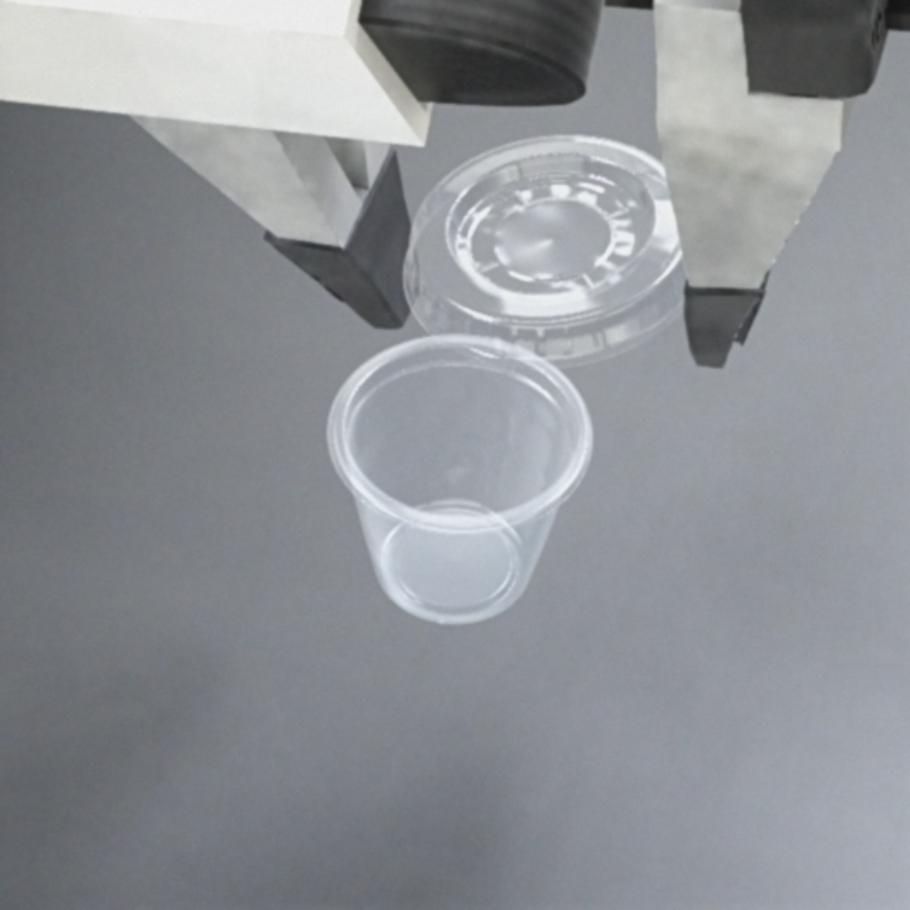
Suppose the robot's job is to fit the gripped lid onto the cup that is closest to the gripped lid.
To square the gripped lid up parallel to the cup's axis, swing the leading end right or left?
Left

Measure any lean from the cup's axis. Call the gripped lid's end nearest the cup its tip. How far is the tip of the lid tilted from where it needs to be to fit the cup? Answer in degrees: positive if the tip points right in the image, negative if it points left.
+9°

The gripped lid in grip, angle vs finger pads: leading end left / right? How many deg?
0°

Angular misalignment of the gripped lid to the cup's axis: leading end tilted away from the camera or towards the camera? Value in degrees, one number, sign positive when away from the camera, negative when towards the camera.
-2

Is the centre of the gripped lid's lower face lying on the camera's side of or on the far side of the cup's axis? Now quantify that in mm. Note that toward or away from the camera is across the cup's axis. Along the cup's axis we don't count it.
Far side, 0.9 mm

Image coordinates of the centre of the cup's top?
(460, 427)

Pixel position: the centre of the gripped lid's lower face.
(555, 261)

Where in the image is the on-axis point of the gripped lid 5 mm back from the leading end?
(552, 237)

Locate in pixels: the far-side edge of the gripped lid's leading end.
(561, 160)

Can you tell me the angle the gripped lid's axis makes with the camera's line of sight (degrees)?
48°

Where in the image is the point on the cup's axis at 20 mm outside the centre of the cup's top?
(465, 343)

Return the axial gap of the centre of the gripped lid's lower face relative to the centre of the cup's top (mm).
38.7 mm

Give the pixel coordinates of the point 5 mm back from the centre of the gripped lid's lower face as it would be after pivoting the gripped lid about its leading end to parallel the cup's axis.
(557, 237)

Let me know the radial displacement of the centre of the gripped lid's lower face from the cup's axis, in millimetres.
13.2 mm
